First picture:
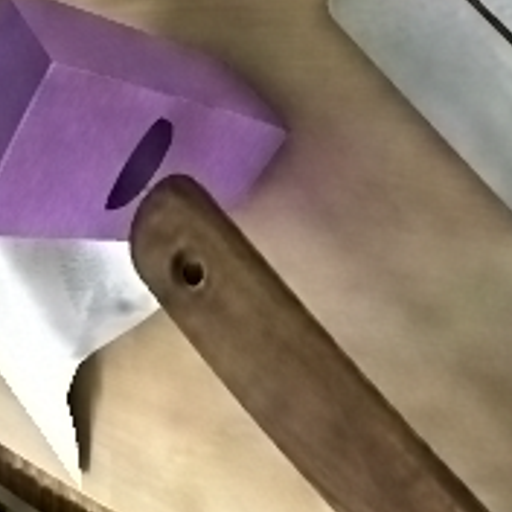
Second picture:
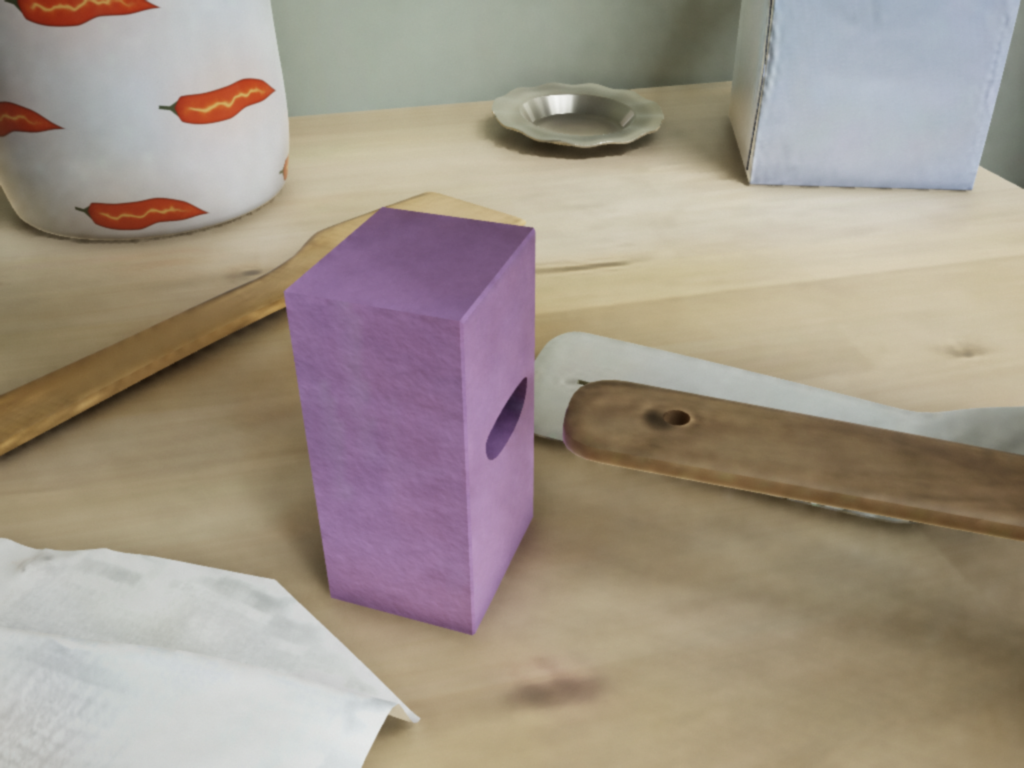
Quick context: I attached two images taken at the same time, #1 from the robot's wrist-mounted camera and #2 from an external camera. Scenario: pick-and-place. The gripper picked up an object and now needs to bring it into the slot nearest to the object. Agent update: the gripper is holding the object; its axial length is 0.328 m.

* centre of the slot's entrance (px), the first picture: (141, 166)
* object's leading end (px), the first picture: (154, 204)
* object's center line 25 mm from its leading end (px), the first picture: (210, 275)
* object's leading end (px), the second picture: (569, 416)
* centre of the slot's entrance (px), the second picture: (507, 421)
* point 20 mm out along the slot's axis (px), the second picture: (588, 437)
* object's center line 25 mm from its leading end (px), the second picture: (677, 437)
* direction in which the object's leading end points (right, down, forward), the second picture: [-0.95, -0.17, 0.27]
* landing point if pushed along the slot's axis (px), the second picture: (506, 404)
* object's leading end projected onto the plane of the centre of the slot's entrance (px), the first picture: (125, 165)
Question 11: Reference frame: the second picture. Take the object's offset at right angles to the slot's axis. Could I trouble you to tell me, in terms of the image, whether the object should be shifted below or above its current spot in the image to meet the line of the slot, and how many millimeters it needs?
Below, 3.9 mm
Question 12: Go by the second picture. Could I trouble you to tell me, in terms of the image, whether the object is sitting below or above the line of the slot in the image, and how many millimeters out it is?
Above, 3.9 mm
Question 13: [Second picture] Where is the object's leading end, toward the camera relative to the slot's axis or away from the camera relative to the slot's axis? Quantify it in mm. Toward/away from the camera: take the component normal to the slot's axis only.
3.6 mm toward
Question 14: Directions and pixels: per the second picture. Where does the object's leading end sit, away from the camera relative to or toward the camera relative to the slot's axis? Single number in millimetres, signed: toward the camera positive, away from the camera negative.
3.6
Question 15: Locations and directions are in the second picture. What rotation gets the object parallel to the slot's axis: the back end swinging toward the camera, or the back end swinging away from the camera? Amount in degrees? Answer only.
1 degree toward
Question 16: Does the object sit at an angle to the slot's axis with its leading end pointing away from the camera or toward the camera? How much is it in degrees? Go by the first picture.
0 degrees
